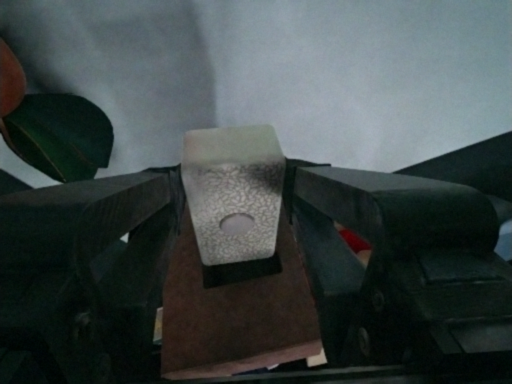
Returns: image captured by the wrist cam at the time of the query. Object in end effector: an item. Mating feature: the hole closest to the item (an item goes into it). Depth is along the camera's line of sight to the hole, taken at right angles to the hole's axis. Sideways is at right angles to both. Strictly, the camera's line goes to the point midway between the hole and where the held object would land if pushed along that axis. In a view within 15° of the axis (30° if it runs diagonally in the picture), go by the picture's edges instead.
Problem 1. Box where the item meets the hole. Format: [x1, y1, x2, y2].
[110, 80, 320, 290]
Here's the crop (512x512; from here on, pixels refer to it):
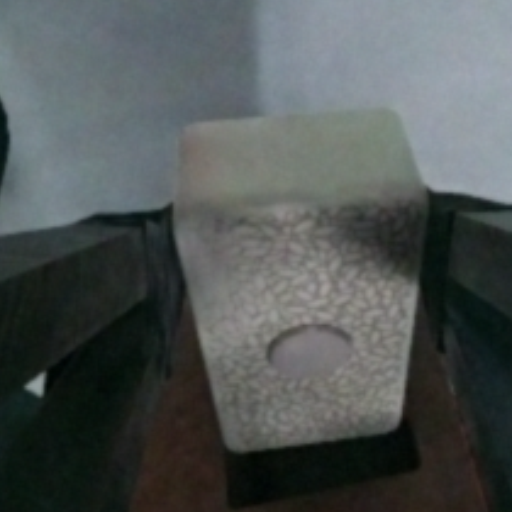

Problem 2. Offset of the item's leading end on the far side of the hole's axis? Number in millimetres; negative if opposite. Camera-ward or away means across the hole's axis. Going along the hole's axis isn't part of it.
5.5

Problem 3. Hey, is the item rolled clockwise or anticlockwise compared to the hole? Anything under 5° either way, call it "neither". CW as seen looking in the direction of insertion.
neither

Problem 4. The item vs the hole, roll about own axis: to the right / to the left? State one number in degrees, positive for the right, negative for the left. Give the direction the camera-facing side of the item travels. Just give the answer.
-1

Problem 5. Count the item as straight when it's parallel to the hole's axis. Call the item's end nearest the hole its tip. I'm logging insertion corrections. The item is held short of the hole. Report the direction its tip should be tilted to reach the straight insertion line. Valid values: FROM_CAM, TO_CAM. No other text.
FROM_CAM

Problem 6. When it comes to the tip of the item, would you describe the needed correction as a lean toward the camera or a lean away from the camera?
Away

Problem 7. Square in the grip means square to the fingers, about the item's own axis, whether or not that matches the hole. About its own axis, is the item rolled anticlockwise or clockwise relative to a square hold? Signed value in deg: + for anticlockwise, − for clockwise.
5
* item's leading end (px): [309, 400]
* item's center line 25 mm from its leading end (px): [303, 336]
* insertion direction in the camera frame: [0.12, 0.60, 0.79]
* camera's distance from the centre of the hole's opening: 16.6 cm
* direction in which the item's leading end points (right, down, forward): [0.00, 0.67, 0.74]
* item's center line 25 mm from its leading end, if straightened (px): [287, 345]
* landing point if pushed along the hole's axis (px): [313, 411]
